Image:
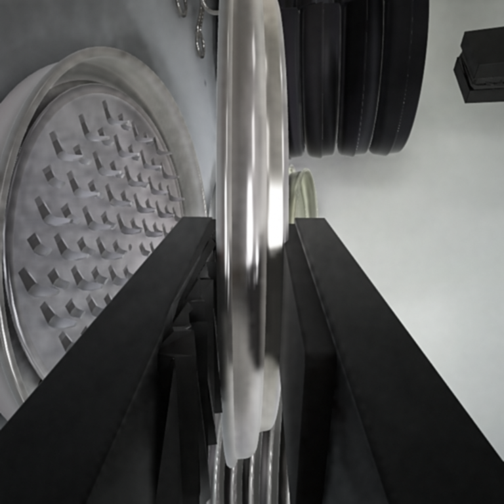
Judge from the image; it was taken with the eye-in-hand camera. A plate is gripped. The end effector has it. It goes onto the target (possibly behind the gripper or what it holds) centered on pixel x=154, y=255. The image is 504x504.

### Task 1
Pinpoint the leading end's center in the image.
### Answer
(231, 221)
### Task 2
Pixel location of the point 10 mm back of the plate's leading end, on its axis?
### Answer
(259, 221)
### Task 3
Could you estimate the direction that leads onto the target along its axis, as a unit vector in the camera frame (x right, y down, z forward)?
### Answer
[-0.98, -0.01, 0.18]
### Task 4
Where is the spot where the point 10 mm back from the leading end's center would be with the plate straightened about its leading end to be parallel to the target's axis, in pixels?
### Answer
(259, 221)
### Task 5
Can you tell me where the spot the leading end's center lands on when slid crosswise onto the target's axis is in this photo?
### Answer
(236, 256)
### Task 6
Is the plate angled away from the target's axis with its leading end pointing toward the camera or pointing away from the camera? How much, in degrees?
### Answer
Toward, 12°
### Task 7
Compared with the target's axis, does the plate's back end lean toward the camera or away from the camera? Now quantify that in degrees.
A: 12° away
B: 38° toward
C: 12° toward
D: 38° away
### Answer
A
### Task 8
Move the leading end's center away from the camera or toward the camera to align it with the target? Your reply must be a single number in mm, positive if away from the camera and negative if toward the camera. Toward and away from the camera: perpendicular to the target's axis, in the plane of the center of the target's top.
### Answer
7.7
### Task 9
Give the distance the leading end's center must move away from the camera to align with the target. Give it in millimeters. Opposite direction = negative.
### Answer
7.7
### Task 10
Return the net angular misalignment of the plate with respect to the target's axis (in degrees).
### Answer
12°
